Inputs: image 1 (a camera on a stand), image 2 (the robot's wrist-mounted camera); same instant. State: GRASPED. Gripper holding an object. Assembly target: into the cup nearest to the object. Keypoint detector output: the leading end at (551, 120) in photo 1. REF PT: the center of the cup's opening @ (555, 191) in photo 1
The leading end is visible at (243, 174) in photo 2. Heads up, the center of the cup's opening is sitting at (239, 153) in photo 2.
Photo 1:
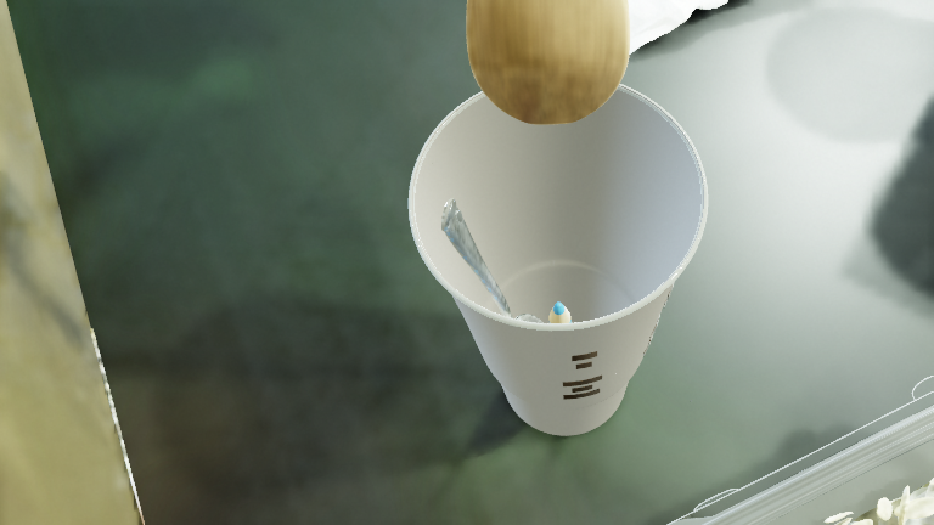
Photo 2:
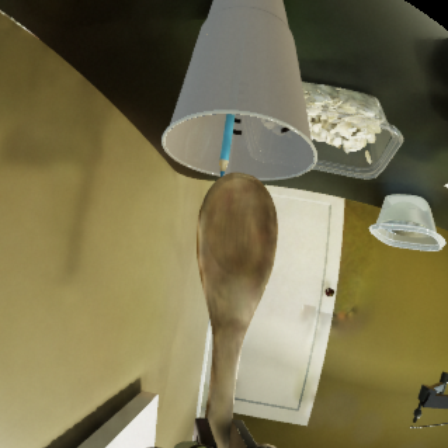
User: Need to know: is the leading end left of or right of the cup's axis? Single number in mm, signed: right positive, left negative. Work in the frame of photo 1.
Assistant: 0

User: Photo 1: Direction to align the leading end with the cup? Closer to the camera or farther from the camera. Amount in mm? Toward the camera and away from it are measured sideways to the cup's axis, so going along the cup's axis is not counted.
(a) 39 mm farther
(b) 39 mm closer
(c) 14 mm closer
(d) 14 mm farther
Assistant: c

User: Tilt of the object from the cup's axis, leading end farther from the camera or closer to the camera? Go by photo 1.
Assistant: Closer

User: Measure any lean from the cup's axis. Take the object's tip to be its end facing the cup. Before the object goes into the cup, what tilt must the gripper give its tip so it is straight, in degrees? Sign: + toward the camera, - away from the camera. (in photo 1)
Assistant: -8°

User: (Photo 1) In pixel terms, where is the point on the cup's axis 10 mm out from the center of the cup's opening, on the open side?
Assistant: (554, 175)

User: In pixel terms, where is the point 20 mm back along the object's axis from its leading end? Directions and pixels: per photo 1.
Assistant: (549, 74)

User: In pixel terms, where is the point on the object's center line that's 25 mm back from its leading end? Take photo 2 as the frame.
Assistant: (241, 212)

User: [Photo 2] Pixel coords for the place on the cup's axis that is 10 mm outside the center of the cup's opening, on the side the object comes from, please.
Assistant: (238, 166)

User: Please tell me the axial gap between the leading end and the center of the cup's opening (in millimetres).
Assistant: 21

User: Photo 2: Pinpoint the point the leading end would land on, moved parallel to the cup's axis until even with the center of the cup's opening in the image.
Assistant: (245, 144)

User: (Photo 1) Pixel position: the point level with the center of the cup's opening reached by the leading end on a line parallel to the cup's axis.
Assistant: (553, 156)
